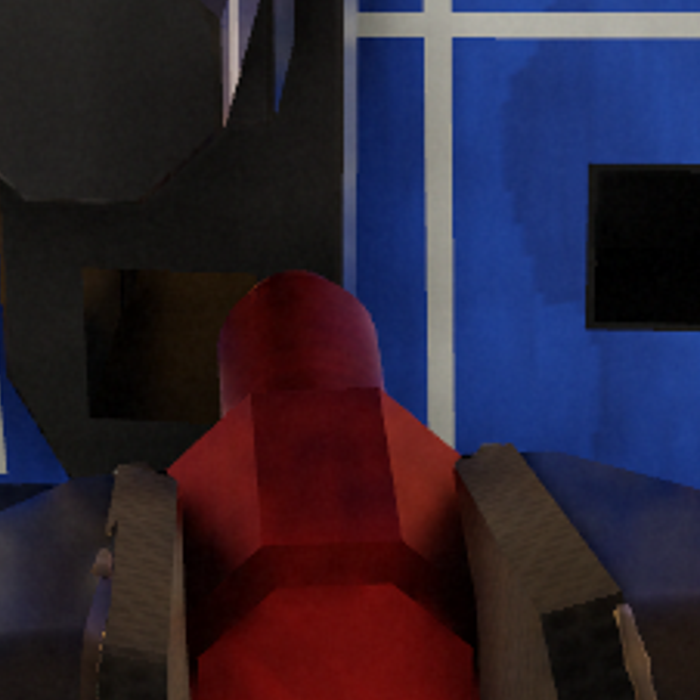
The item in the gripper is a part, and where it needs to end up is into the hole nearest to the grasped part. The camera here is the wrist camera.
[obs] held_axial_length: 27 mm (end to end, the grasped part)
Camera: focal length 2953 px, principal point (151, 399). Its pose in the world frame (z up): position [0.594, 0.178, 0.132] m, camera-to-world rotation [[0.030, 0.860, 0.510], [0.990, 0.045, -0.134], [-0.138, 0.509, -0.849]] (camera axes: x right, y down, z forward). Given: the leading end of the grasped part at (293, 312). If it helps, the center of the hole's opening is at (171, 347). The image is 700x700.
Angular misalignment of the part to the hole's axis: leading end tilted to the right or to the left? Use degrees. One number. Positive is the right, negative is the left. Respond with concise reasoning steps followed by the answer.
Leading end at (293, 312)
20 mm back along its center line: (322, 582)
If it were straight, that would be at (238, 587)
The difference has a component of 80.7 px to the right
At about 28.46 px/mm, that's 80.7 / 28.46 = 2.8 mm
Its tail end leans asin(2.8 / 20) = 8° that way, so its leading end points to the left
So: -8
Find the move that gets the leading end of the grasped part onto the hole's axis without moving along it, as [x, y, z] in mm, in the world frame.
[5.1, -6.0, 0.0]
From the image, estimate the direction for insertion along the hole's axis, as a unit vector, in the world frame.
[0.00, 0.00, -1.00]
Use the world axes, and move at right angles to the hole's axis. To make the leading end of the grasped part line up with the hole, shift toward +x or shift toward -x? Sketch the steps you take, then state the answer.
Move to the right ≈ -4.7 mm, along [0.22, 0.98, 0.00]
Move away from the viewer ≈ 6.3 mm, along [0.98, -0.22, 0.00]
x: -4.7 × 0.22 + 6.3 × 0.98 = 5.1 mm
So: +x
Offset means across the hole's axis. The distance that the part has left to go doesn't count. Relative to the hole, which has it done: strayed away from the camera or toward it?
toward
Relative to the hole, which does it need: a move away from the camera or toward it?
away
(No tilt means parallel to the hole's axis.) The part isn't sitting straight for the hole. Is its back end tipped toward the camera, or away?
Toward
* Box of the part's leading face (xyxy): [230, 255, 357, 367]
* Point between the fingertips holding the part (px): (316, 518)
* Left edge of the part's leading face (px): (231, 301)
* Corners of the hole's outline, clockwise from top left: (80, 266), (257, 273), (259, 426), (88, 418)
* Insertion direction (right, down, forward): [0.14, -0.51, 0.85]
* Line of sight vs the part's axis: 28 degrees
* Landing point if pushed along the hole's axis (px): (306, 248)
